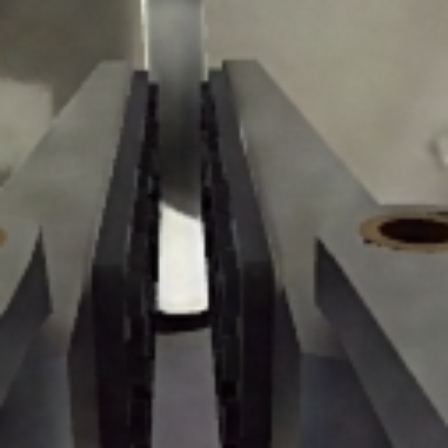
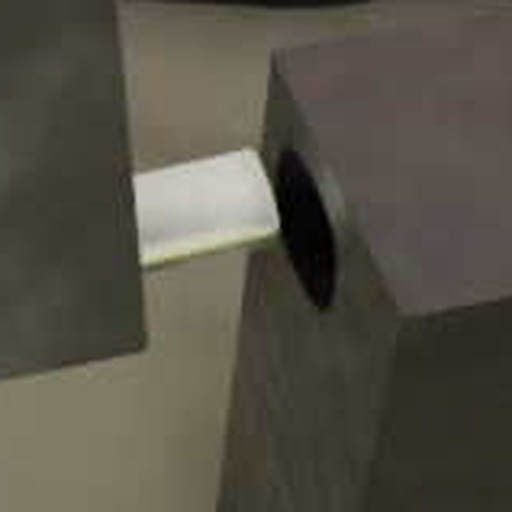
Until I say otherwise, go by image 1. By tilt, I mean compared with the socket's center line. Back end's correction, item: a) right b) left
b
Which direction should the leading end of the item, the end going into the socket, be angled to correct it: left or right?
right
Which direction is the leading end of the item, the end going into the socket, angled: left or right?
left
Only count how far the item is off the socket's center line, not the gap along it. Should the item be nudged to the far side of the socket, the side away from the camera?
Yes
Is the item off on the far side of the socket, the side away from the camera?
No
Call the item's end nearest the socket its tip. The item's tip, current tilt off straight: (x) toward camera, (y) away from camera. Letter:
x
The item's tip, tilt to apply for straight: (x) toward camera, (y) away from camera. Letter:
y
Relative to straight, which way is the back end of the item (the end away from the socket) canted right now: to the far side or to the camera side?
Far side
